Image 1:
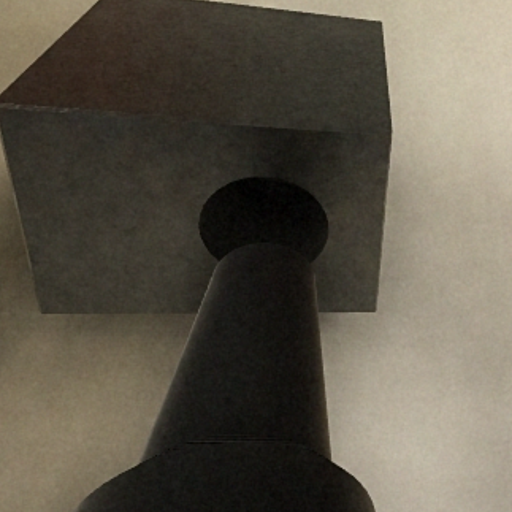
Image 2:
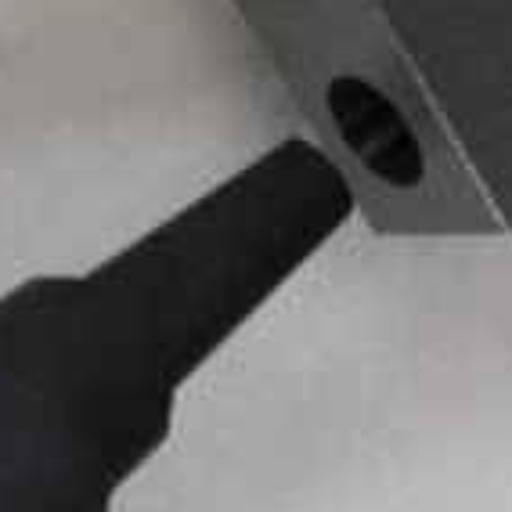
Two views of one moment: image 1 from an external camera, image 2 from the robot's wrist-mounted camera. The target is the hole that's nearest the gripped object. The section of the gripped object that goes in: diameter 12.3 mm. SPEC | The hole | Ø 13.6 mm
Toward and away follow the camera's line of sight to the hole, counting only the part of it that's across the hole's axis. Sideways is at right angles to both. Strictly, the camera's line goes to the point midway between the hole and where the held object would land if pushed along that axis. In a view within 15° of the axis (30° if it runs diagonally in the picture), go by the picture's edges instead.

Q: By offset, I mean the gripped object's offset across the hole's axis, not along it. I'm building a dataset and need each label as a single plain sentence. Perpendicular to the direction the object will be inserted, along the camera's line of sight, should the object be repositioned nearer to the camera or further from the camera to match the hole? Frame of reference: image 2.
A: It should be repositioned nearer to the camera.
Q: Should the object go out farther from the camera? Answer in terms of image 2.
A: No
